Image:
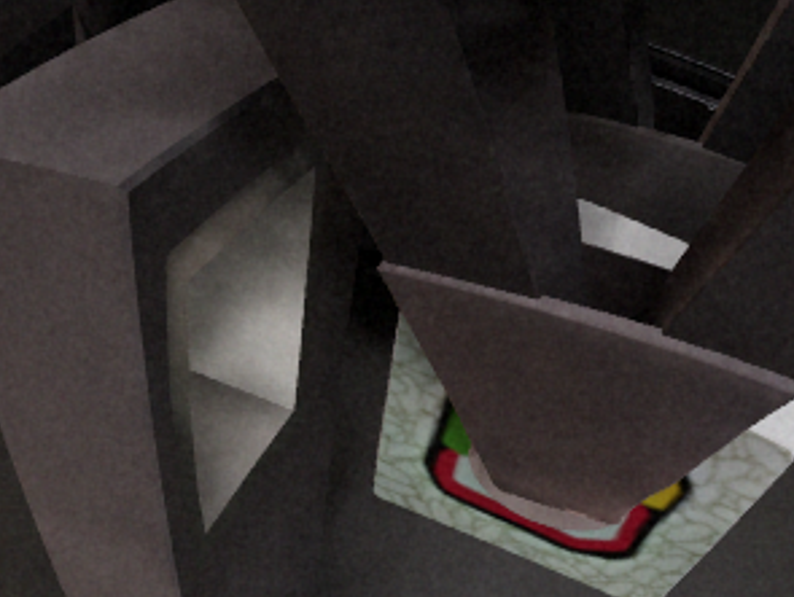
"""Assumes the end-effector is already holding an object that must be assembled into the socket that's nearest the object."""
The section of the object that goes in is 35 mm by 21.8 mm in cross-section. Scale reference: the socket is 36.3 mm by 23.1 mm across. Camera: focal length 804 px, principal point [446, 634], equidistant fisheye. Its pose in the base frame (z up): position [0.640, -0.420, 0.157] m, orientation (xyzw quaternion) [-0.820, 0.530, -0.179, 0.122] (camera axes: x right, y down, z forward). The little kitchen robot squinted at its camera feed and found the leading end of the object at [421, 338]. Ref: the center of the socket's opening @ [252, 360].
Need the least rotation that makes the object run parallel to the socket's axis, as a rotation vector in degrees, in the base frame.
[0, 0, -2]
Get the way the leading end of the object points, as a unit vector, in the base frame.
[-0.03, 1.00, 0.01]
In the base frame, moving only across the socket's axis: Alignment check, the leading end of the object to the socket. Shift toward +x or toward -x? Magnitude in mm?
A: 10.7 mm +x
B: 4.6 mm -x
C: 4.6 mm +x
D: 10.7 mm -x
D
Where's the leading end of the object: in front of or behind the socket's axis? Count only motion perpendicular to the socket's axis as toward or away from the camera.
behind
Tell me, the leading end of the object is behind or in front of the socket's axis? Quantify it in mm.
behind, 6.2 mm
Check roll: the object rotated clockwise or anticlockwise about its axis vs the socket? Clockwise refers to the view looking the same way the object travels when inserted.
anticlockwise
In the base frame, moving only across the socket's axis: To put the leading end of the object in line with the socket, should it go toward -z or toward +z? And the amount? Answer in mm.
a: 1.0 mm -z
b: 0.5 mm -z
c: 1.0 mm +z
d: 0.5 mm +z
a
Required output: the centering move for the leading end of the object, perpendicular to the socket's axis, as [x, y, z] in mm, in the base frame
[-10.7, 0.0, -1.0]
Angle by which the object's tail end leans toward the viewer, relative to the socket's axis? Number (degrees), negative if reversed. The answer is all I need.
-1
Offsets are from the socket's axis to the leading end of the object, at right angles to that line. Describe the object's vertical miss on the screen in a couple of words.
Too far up
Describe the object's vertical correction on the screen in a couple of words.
Move it down
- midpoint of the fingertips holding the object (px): [563, 422]
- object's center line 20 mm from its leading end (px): [595, 409]
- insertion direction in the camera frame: [-0.91, -0.41, 0.01]
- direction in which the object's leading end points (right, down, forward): [-0.92, -0.39, -0.01]
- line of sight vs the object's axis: 81°
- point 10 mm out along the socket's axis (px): [337, 394]
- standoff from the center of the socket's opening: 14.6 mm
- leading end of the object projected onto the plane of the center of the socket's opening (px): [301, 292]
